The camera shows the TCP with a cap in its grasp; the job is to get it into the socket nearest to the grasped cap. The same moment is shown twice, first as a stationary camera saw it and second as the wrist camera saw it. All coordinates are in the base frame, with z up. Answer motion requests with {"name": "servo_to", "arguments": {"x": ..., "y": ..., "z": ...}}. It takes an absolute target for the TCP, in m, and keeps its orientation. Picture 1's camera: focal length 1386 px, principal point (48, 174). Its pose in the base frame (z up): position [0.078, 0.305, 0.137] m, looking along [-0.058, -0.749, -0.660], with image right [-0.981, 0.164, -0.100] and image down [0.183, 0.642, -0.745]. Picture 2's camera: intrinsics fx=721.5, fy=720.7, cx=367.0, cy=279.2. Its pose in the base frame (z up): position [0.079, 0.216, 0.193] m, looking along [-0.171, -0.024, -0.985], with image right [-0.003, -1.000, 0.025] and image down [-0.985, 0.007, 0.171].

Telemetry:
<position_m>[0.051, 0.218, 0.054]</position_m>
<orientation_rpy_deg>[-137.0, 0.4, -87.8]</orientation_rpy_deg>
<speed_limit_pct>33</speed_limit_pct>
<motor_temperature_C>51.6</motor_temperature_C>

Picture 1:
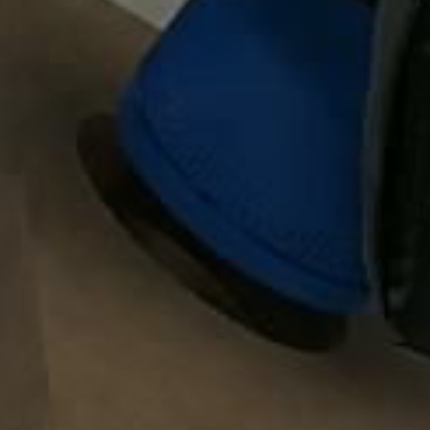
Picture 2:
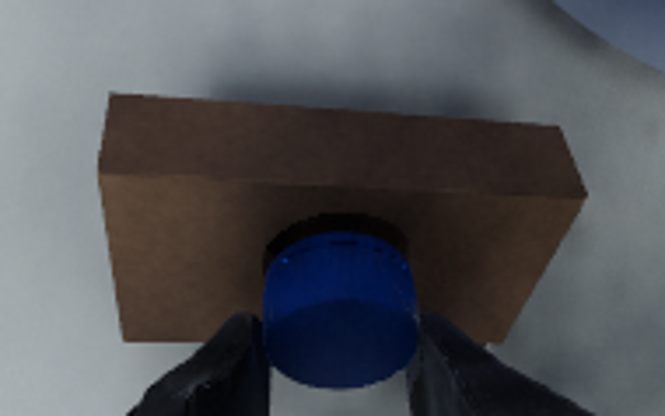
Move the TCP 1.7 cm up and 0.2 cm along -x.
{"name": "servo_to", "arguments": {"x": 0.049, "y": 0.218, "z": 0.071}}

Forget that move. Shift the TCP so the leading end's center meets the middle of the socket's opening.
{"name": "servo_to", "arguments": {"x": 0.055, "y": 0.218, "z": 0.051}}
